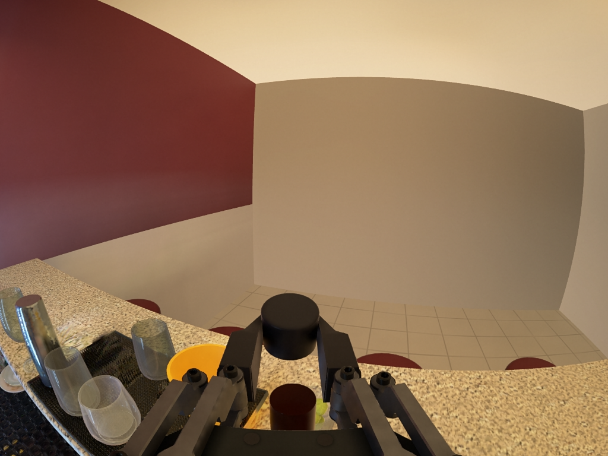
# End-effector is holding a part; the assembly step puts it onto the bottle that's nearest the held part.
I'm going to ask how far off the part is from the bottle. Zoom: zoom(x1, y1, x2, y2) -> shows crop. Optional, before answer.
zoom(180, 276, 360, 456)
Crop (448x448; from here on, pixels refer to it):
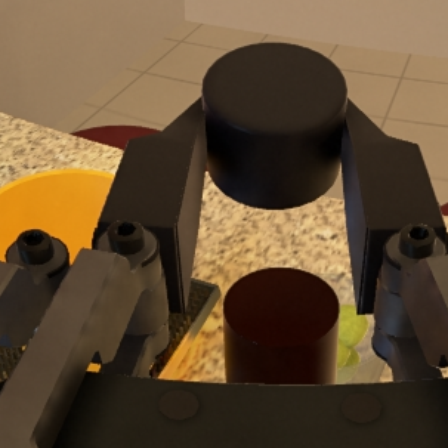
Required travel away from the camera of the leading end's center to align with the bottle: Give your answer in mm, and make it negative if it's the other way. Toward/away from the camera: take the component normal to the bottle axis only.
-14.8
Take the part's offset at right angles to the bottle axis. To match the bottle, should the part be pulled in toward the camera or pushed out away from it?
Pulled in
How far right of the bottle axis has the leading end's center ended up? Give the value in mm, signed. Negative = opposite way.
-2.0
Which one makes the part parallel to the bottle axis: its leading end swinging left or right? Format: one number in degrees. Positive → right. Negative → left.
0.5
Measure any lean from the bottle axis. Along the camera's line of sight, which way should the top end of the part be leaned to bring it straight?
Away from the camera
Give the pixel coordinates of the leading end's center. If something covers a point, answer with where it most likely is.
(273, 160)
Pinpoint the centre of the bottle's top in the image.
(281, 303)
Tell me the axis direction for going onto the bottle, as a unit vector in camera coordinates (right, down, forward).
[-0.03, 0.98, 0.20]
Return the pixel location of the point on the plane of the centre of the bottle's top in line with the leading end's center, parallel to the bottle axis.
(273, 263)
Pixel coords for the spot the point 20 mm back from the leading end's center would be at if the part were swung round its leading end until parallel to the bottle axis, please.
(273, 85)
